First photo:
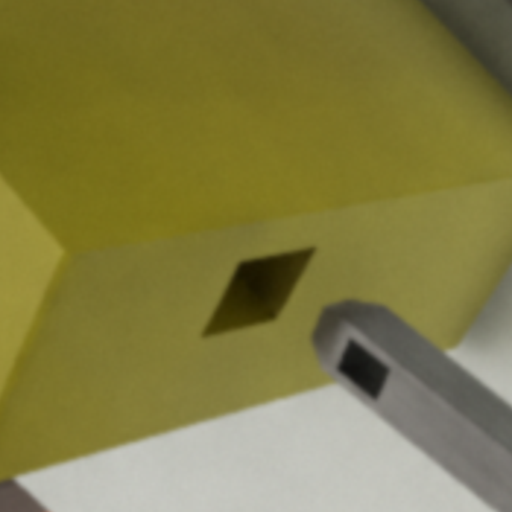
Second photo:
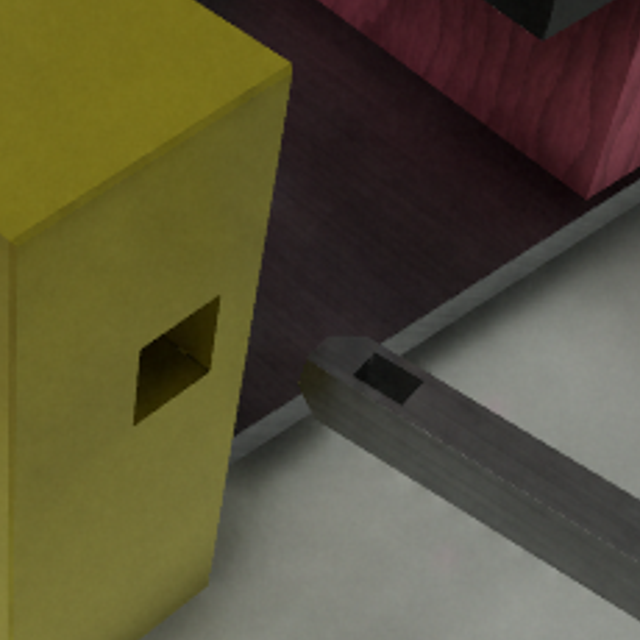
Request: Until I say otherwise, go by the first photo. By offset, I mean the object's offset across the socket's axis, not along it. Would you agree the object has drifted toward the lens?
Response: Yes
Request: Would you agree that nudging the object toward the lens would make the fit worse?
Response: Yes
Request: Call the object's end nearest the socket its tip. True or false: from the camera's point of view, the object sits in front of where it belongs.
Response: True
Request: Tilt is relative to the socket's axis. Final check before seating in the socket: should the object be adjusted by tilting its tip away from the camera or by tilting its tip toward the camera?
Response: It should be adjusted by tilting its tip 3° toward the camera.
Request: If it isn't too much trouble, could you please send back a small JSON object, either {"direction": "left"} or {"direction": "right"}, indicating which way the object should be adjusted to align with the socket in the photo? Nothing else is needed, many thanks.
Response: {"direction": "left"}
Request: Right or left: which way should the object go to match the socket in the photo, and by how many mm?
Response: Left, 4.4 mm
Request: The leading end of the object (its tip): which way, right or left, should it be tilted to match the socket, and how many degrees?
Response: Right, 9°
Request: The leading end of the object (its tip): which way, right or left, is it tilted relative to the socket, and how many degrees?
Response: Left, 9°
